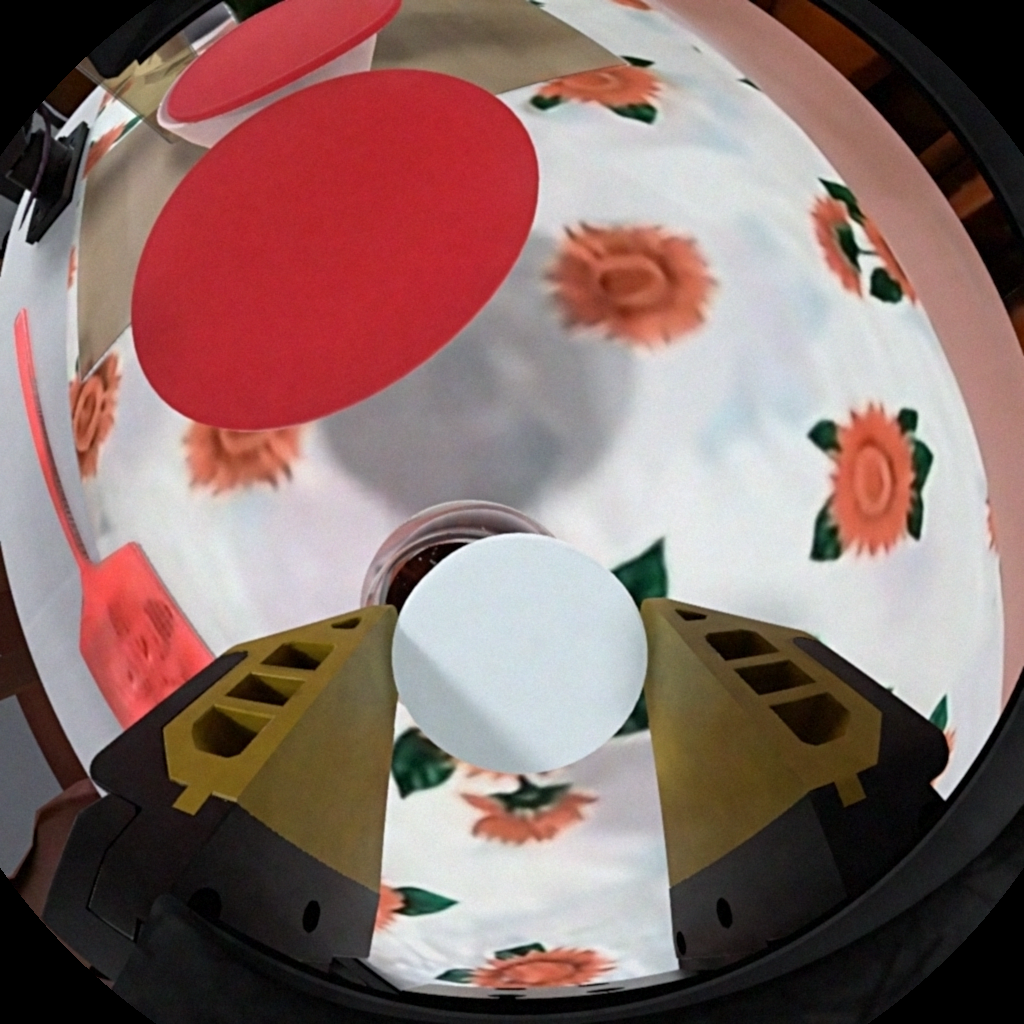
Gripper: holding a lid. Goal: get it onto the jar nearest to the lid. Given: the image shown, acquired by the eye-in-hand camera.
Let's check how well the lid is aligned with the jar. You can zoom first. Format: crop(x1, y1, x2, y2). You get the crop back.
crop(310, 370, 820, 880)
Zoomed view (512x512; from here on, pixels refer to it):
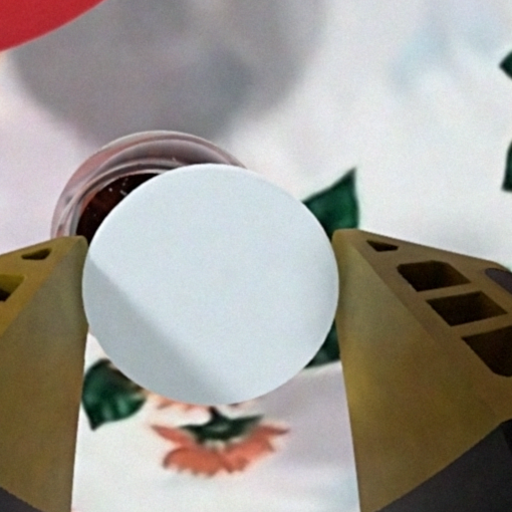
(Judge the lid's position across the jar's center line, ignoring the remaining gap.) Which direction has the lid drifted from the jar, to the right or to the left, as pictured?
It has drifted to the right.
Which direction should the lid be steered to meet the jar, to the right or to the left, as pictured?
It should be steered to the left.
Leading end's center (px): [210, 283]
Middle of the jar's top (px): [150, 269]
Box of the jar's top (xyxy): [51, 163, 257, 361]
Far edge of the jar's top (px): [132, 358]
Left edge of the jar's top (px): [51, 242]
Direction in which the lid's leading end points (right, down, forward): [0.01, -0.01, 1.00]
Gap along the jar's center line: 2 mm
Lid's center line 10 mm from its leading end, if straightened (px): [210, 299]
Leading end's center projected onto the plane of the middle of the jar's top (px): [210, 280]
